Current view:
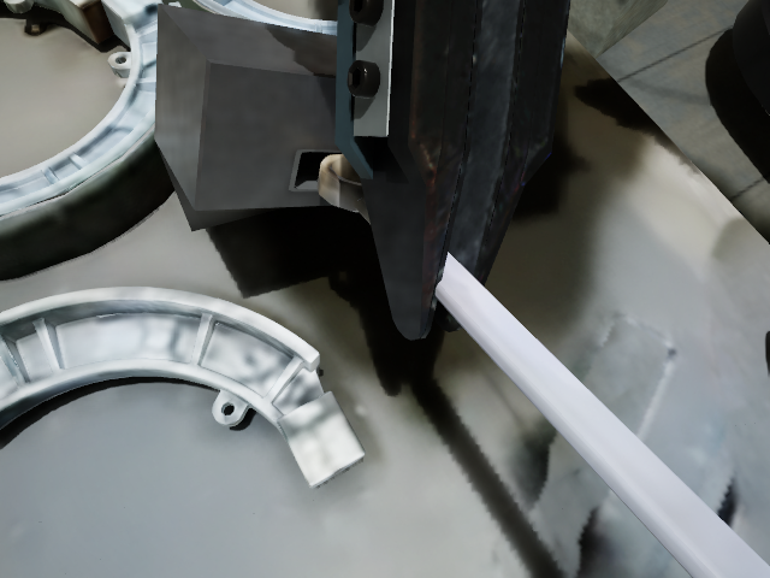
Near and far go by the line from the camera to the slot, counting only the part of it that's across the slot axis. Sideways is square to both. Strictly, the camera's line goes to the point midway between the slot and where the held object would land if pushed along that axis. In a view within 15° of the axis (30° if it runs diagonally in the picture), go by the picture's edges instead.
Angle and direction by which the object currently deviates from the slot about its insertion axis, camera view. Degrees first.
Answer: 3° counterclockwise
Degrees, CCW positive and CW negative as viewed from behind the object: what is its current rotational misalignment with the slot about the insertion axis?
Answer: 3°
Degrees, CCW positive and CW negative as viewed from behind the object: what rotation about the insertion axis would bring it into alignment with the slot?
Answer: -3°
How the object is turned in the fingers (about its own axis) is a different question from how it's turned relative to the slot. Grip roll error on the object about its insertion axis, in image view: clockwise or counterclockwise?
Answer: counterclockwise
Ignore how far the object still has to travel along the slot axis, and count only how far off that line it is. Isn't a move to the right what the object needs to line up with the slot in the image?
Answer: No
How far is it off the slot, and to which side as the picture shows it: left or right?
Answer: 1.5 mm to the right
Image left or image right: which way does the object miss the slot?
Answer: Image right
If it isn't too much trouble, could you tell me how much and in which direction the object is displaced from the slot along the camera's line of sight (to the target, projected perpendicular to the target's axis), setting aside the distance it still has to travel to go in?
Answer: 1.2 mm toward the camera
